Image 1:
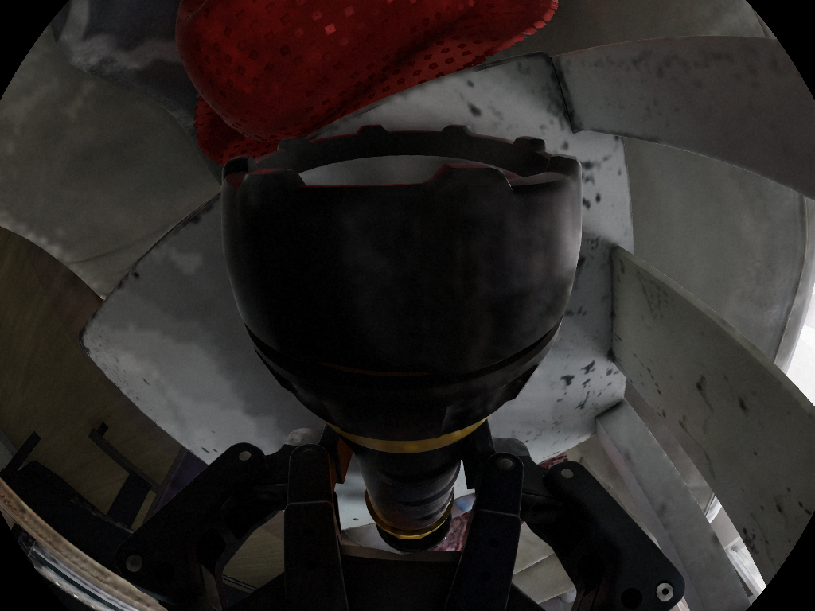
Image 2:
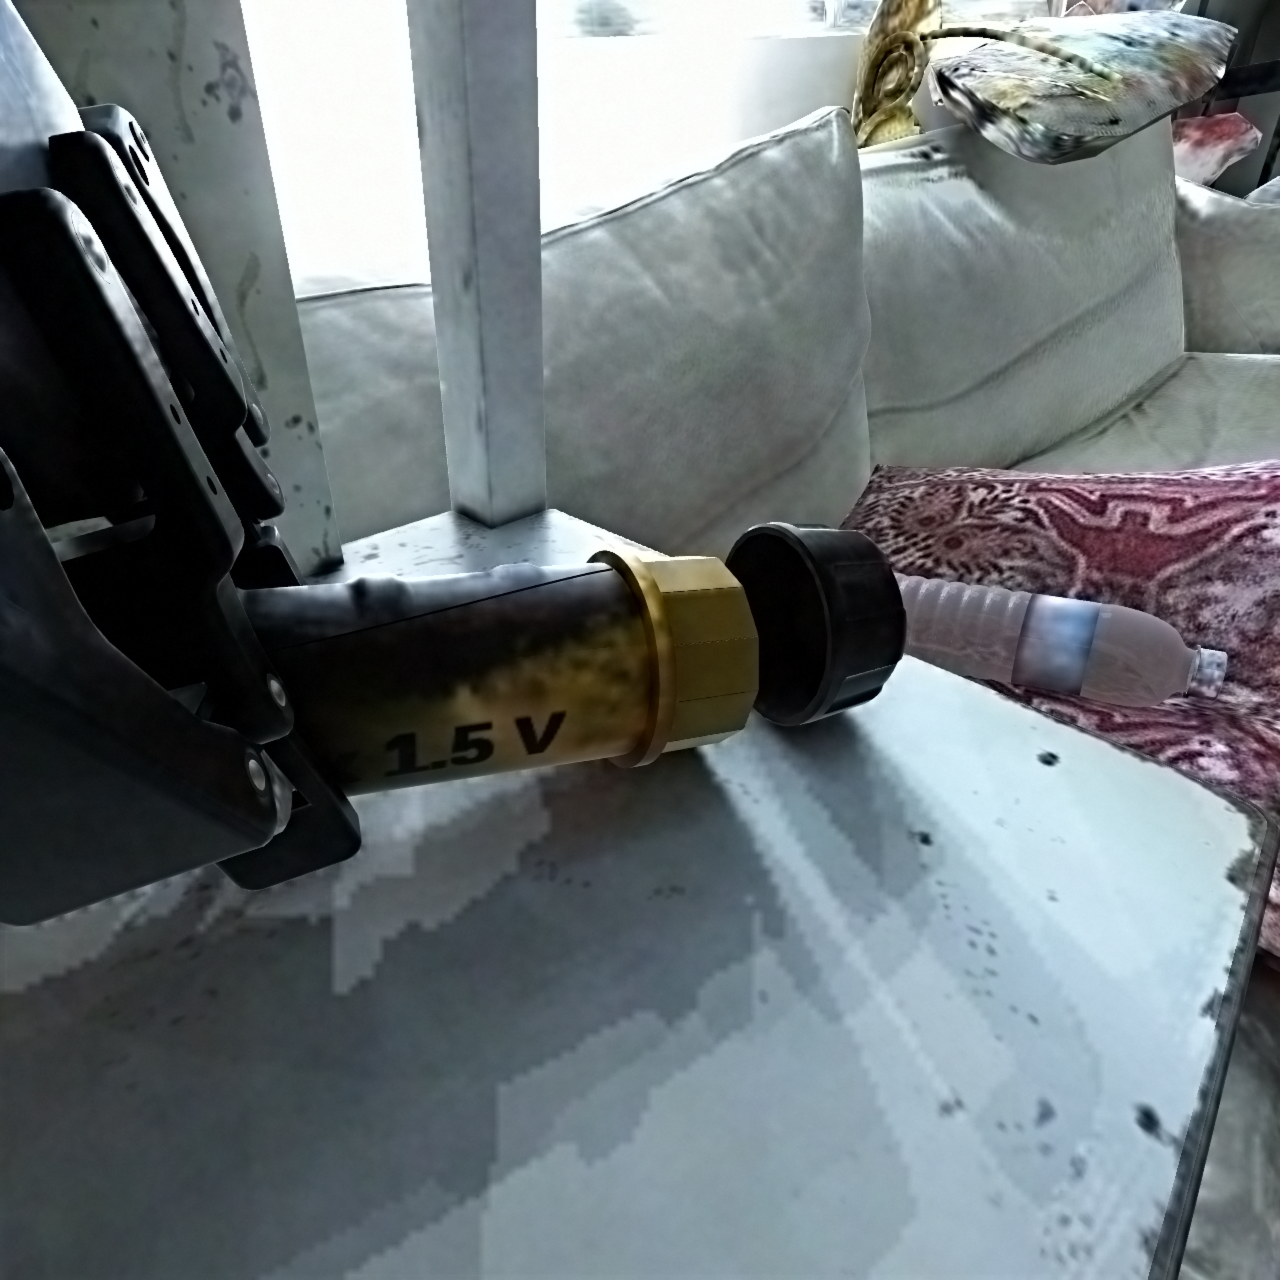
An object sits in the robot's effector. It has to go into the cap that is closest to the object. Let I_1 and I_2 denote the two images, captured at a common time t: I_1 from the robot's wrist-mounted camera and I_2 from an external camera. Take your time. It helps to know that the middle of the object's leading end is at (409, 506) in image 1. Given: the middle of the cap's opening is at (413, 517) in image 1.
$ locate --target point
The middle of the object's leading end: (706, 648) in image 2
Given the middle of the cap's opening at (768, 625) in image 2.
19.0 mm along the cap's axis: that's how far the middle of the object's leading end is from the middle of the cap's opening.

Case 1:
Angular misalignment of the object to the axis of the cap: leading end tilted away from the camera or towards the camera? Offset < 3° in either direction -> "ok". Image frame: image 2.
ok
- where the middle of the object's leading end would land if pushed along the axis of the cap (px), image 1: (410, 514)
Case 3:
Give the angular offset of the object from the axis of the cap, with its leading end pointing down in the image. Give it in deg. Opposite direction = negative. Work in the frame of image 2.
+2
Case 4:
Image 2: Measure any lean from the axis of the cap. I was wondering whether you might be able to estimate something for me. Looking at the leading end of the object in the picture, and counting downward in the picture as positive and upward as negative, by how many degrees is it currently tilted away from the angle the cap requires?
+2°
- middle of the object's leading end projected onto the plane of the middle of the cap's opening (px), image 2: (771, 637)
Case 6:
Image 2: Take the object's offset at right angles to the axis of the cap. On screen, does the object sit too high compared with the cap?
No
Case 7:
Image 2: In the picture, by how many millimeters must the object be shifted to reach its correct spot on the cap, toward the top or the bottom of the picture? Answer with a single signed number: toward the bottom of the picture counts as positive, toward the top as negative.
-3.1 mm
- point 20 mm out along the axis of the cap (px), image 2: (699, 636)
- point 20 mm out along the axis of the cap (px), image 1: (413, 508)
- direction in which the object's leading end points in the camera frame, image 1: [0.02, 0.79, 0.61]
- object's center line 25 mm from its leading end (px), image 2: (613, 659)
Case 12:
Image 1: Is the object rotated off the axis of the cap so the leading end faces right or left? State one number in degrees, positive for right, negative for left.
0
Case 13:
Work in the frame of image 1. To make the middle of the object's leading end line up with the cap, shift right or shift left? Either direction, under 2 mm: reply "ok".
right
